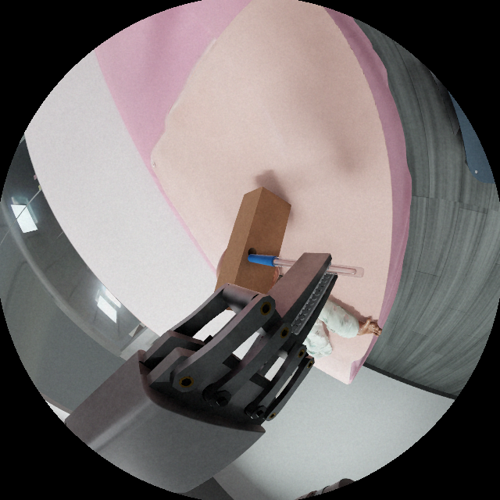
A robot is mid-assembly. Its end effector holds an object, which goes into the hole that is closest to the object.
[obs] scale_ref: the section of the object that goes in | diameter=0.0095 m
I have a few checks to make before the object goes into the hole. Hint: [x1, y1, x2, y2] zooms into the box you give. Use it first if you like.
[190, 210, 290, 310]
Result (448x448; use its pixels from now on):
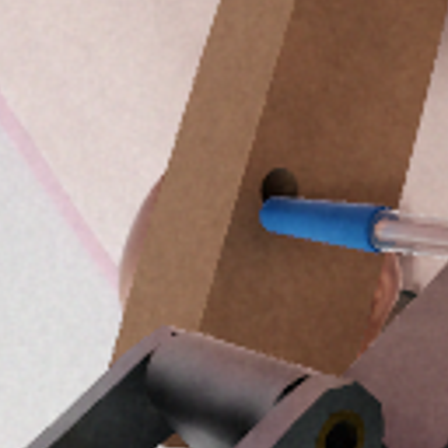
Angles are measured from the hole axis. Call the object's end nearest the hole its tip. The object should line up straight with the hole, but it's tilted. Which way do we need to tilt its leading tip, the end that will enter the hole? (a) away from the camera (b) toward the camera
a
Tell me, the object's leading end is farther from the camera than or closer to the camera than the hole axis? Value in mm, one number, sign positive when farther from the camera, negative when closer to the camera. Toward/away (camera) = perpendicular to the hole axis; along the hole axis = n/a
-2.7
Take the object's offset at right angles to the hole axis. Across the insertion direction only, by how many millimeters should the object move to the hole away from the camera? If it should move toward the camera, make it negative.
+2.7 mm
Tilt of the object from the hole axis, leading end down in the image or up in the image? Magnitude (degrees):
0.0°
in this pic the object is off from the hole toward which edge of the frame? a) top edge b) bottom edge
b
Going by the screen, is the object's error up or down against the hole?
The error is down on the screen.
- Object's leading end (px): (272, 214)
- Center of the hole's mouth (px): (279, 190)
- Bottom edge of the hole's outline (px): (277, 213)
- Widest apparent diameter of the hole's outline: 45 px
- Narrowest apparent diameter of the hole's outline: 38 px
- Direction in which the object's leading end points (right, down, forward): [-0.56, -0.04, 0.83]
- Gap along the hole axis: 2.1 mm
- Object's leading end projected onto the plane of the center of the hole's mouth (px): (268, 213)
